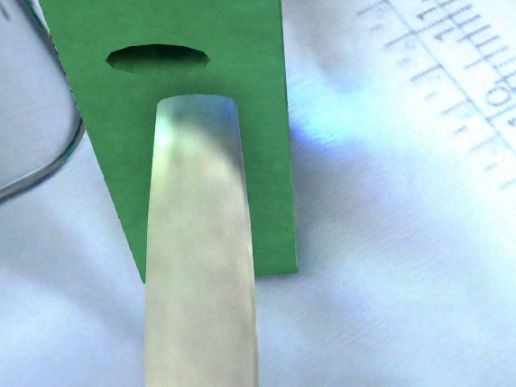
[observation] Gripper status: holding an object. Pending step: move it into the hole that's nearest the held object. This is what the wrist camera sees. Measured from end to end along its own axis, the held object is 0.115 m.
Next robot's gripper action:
Shift the object 4.9 mm left and 1.9 mm to the far side. Then push it straight in.
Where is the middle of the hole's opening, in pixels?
[158, 60]
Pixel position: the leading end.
[196, 103]
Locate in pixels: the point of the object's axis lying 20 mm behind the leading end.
[199, 242]
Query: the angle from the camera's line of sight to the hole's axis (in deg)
52.0
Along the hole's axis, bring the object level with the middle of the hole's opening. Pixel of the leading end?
[195, 50]
